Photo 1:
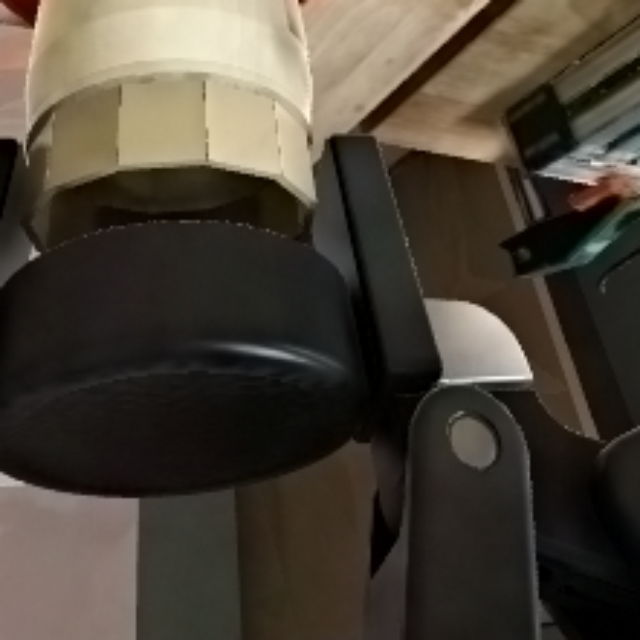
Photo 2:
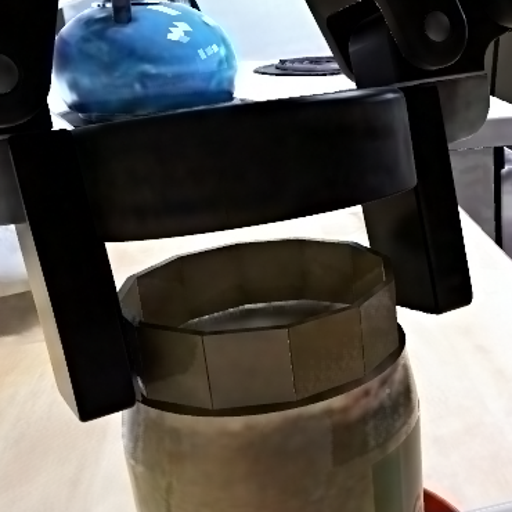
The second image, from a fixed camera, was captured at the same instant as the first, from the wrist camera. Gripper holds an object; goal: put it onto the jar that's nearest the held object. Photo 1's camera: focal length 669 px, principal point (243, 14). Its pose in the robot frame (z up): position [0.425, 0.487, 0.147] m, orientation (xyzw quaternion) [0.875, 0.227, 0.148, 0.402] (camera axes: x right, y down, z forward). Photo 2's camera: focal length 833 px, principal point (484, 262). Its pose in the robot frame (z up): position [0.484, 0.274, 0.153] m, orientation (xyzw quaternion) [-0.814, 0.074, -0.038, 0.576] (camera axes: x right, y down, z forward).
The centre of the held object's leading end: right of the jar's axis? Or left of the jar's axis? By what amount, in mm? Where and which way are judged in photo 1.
0.1 mm right
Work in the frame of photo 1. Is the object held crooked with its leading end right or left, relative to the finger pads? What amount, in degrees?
0°
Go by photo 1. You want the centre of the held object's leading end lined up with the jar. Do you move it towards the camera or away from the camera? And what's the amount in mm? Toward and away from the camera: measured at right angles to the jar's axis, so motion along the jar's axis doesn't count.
2.3 mm towards
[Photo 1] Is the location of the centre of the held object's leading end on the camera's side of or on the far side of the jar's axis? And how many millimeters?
2.3 mm to the far side
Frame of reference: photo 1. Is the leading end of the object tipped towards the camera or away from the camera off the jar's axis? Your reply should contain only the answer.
Away
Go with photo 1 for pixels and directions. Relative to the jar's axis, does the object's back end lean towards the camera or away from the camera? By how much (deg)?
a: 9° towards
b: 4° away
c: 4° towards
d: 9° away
a
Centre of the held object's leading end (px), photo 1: (174, 315)
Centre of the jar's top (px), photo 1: (172, 229)
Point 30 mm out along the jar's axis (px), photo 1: (175, 474)
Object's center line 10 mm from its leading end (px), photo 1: (174, 393)
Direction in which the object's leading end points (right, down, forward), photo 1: [-0.07, -0.66, 0.75]
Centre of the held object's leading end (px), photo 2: (257, 211)
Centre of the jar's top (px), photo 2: (259, 278)
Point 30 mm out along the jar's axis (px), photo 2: (235, 84)
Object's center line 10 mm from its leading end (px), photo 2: (244, 144)
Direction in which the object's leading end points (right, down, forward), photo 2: [0.13, 0.97, 0.22]
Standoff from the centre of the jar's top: 11.4 mm
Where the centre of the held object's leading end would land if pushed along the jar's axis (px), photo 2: (265, 282)
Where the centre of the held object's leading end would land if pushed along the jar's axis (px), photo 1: (174, 235)
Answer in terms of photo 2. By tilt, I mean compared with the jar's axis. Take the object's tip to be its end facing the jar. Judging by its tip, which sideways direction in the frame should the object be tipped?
Left
